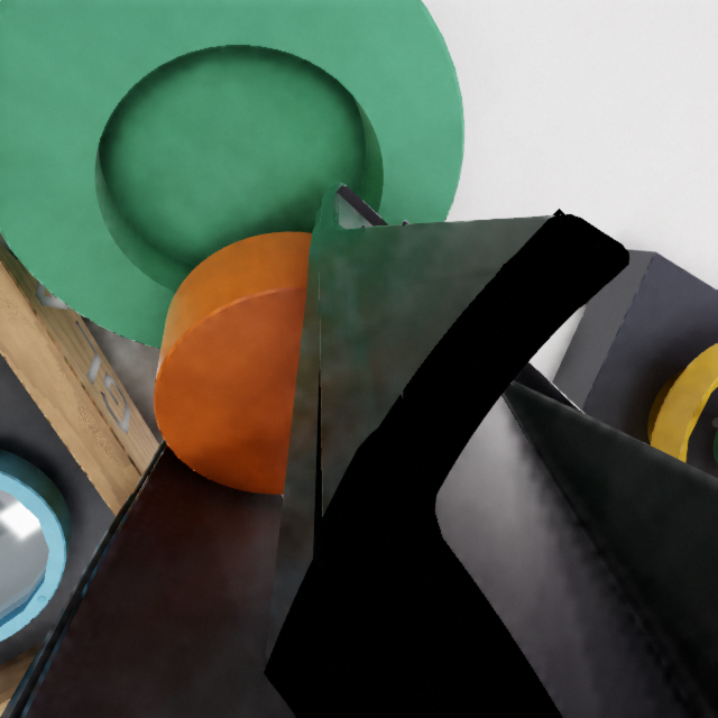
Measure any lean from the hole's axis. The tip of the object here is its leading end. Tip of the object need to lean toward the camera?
Yes
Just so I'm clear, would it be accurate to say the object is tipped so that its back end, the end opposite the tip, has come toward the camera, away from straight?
Yes
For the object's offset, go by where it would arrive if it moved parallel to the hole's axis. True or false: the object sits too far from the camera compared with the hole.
True
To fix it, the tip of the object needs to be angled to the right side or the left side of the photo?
It needs to be angled to the left side.
